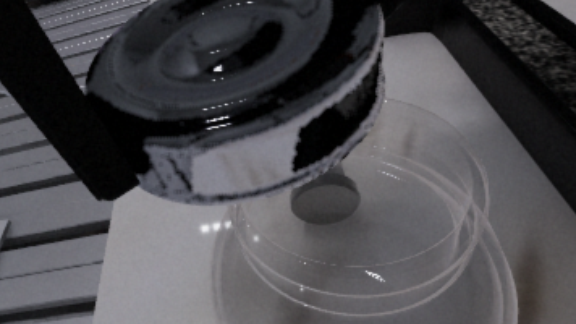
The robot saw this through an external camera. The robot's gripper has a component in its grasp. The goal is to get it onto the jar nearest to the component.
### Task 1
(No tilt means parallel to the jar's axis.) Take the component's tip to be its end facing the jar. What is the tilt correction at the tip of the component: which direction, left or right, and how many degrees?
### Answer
Left, 2°
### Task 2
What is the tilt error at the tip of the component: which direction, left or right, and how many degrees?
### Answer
Right, 2°
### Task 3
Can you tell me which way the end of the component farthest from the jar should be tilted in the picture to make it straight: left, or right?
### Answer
Right
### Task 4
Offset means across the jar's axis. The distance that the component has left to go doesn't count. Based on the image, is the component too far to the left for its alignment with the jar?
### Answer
Yes
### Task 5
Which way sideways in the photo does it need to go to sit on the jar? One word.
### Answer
right
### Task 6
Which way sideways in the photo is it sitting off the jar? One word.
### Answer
left
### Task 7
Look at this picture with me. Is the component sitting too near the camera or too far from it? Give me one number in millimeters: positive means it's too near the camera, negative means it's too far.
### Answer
-8 mm
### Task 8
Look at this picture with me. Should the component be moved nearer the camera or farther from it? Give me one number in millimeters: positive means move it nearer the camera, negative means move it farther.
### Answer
+8 mm
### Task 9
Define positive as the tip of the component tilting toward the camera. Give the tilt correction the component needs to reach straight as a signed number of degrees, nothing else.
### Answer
3
